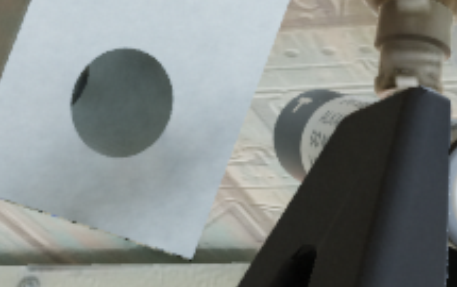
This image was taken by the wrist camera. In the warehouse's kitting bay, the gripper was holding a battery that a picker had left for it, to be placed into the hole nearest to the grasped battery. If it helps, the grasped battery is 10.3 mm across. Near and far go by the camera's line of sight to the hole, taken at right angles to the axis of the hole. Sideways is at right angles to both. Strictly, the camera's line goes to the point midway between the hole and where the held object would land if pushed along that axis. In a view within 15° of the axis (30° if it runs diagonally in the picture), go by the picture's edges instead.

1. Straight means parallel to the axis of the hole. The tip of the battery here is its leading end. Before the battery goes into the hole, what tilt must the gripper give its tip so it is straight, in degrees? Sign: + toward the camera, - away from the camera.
+12.7°
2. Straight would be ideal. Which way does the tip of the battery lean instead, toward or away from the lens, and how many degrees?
Away from the lens, 12.7°
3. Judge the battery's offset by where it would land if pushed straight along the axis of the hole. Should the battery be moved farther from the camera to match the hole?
No
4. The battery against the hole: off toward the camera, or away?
away
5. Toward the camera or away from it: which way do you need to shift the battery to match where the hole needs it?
Toward
